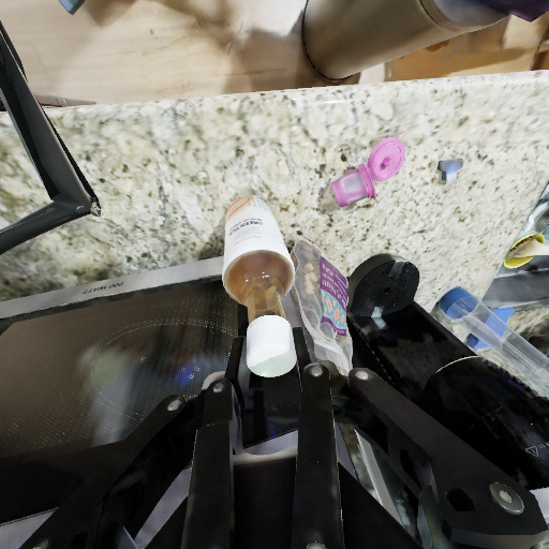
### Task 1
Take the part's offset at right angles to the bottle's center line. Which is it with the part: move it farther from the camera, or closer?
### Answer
Move it closer to the camera, 4.0 mm.
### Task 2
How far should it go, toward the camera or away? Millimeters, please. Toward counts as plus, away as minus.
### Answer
+4.0 mm
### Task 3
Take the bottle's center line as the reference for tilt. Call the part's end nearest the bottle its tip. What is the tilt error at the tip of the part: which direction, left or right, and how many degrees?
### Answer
Right, 6°
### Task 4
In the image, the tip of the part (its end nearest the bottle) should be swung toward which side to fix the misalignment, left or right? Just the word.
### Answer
left
